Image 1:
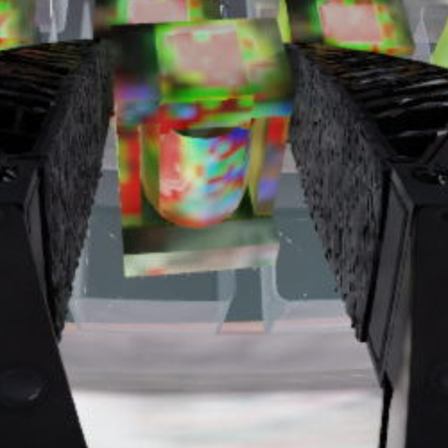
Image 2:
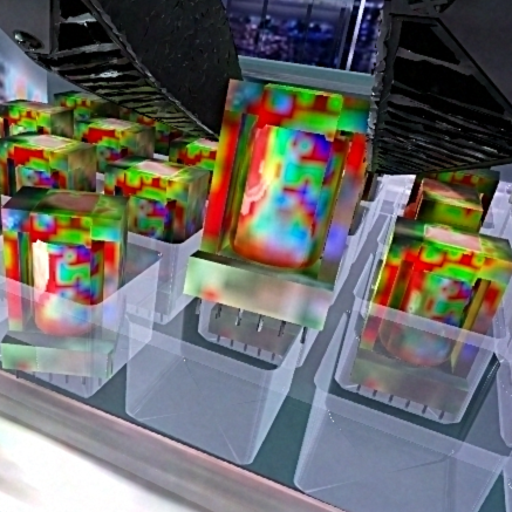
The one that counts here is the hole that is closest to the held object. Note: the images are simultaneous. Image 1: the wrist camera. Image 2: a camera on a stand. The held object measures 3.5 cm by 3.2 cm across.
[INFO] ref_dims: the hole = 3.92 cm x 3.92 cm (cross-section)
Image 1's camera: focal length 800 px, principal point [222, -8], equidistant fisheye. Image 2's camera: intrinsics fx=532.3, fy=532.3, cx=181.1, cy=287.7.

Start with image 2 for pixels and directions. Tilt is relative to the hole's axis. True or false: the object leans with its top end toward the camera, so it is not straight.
False
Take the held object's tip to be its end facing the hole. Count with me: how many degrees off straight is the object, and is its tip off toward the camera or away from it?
9 degrees, toward the camera.
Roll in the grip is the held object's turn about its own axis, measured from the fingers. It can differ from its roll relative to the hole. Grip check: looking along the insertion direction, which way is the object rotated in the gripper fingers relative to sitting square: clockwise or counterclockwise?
Counterclockwise
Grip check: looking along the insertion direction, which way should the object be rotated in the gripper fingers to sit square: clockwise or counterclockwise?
Clockwise
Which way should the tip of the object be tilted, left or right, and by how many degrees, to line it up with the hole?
Right, 2 degrees
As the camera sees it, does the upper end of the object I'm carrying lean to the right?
Yes
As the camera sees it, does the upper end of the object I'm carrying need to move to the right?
No
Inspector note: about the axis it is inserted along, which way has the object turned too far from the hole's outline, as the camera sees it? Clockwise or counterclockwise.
counterclockwise
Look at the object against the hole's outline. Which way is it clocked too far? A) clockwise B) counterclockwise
B
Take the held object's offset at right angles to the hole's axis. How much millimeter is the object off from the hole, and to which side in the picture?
8.9 mm to the right
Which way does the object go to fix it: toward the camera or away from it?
Away from the camera, 3.3 mm.
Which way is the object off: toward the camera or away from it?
Toward the camera, 3.3 mm.
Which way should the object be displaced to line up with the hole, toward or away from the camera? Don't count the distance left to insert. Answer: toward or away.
away
